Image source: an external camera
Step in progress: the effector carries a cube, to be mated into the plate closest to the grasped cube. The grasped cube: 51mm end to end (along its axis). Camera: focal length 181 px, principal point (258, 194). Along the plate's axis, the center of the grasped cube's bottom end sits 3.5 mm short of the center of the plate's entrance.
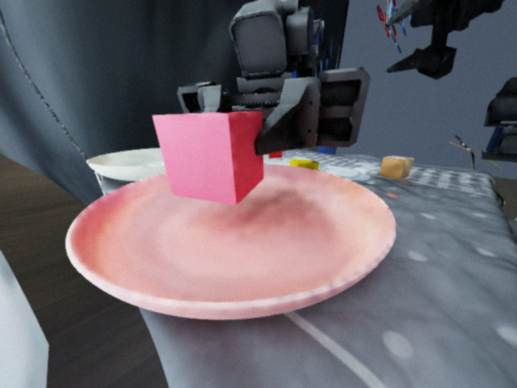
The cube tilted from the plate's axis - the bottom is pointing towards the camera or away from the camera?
away
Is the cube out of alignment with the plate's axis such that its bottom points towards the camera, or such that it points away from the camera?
away
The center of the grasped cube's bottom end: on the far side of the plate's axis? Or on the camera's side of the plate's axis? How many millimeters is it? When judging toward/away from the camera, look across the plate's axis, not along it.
Hard to tell from this view: somewhere between 9 mm to the camera's side and 2 mm to the far side. I'd look again from closer, or from another side.
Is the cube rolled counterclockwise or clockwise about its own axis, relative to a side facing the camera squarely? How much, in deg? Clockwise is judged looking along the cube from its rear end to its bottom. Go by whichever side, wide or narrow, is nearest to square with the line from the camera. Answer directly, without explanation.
clockwise, 34°
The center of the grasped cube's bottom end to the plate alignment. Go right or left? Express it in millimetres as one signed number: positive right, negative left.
15
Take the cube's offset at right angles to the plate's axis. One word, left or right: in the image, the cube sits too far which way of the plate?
left
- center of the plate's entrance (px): (242, 188)
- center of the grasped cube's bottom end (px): (222, 186)
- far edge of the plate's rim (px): (237, 163)
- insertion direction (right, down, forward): [0.00, 0.93, 0.36]
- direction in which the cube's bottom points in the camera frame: [0.03, 0.91, 0.42]
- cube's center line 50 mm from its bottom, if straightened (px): (216, 114)
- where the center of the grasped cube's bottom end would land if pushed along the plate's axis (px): (222, 190)
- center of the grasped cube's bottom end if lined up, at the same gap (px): (242, 184)
